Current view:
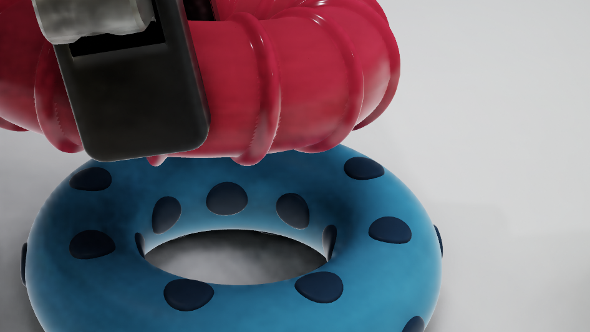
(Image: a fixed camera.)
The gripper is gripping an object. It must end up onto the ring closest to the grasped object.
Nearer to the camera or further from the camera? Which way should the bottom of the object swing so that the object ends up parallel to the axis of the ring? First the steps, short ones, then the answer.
If it were straight, the object would be seen about 62° from end-on
It's seen about 73° from end-on
Its top leans 73 - 62 = 11° further from the camera, so its bottom points nearer to the camera
=> further
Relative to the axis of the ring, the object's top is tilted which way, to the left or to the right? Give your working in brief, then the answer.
Bottom at (173, 109)
10 mm back along its center line: (175, 65)
If it were straight, that would be at (172, 68)
The difference has a component of 2.3 px to the right
At about 4.66 px/mm, that's 2.3 / 4.66 = 0.5 mm
Its top leans asin(0.5 / 10) = 3° that way, so its bottom points to the left
=> right
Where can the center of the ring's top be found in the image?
(236, 200)
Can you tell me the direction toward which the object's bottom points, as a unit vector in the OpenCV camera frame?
[-0.09, 0.94, 0.33]
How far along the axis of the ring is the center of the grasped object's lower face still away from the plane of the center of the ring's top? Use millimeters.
22.6 mm
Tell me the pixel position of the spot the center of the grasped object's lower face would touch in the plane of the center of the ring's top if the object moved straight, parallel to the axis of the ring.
(173, 197)
